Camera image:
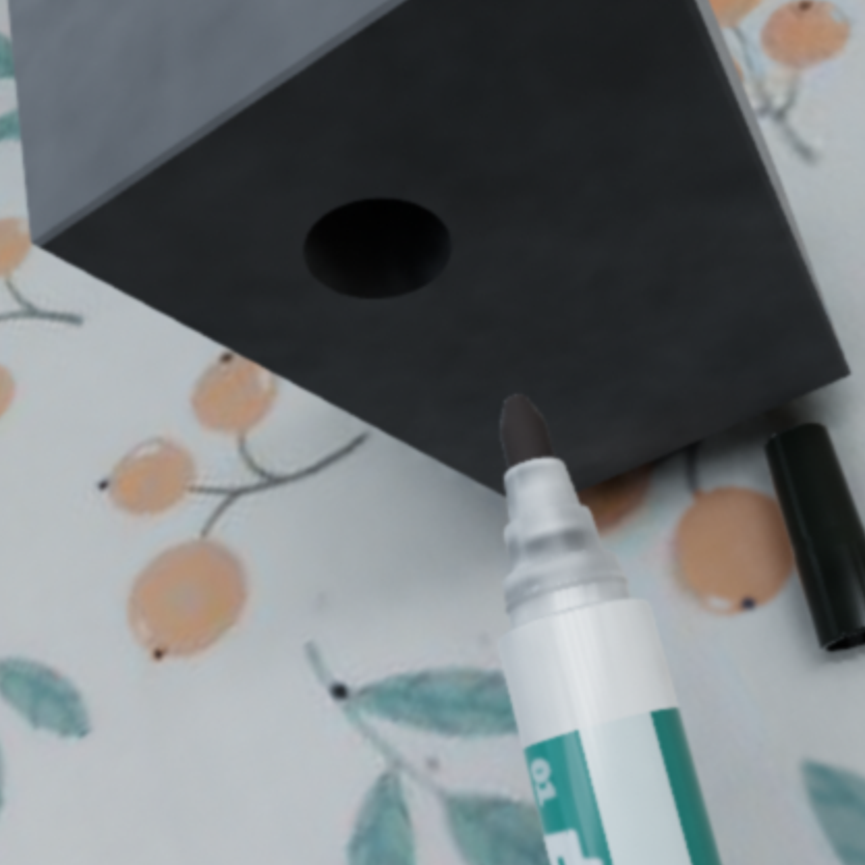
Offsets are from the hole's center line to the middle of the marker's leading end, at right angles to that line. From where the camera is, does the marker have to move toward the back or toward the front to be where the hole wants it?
back
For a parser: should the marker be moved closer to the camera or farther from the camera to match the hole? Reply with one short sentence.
It should be moved farther from the camera.
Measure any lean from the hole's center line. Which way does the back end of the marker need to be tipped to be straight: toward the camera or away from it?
The back end needs to be tipped toward the camera.
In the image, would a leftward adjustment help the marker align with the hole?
Yes
